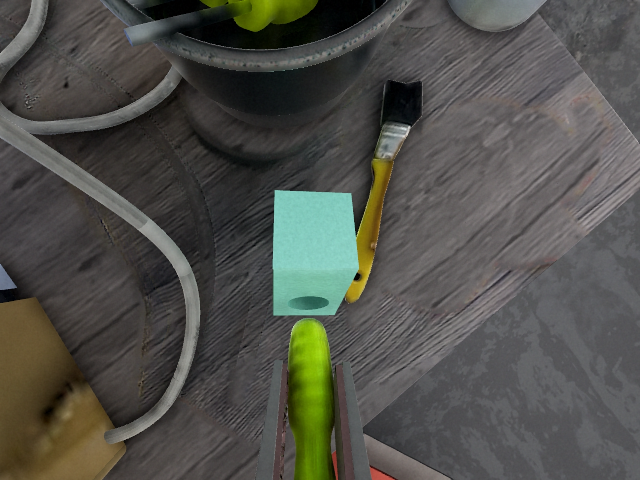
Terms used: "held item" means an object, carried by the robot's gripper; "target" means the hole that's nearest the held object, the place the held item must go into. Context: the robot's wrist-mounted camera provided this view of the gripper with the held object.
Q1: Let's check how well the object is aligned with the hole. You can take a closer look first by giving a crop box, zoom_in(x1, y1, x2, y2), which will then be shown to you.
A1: zoom_in(160, 200, 440, 480)
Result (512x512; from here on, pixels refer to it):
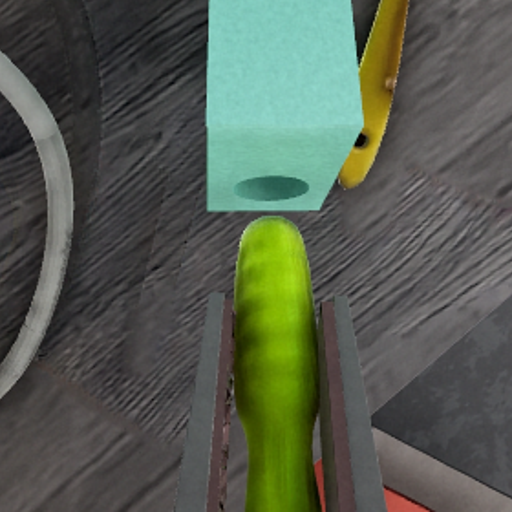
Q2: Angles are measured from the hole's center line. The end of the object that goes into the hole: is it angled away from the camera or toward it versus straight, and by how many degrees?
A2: Away from the camera, 15°
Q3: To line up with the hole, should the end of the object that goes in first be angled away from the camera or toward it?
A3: toward
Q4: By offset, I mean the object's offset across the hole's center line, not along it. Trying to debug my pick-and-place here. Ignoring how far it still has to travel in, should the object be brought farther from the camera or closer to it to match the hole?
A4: Farther
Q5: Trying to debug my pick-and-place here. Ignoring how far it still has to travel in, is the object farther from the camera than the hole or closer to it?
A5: Closer
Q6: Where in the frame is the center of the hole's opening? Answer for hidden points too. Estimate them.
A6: (271, 189)
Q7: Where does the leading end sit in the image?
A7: (270, 223)
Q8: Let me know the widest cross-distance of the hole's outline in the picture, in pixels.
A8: 77 px
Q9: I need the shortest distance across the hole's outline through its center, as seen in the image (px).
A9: 25 px
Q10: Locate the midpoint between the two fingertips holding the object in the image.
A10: (276, 326)
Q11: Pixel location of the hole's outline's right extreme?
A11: (309, 187)
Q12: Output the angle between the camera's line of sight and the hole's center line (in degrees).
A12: 72°
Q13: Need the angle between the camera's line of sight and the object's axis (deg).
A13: 60°
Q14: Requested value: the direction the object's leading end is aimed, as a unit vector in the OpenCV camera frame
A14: [-0.06, -0.72, 0.69]
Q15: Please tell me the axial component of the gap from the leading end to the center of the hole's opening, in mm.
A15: 11.2 mm
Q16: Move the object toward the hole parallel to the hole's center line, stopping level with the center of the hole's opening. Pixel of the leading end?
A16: (269, 185)
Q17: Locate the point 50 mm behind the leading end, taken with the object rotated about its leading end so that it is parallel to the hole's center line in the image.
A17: (275, 424)
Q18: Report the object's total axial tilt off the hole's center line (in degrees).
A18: 15°
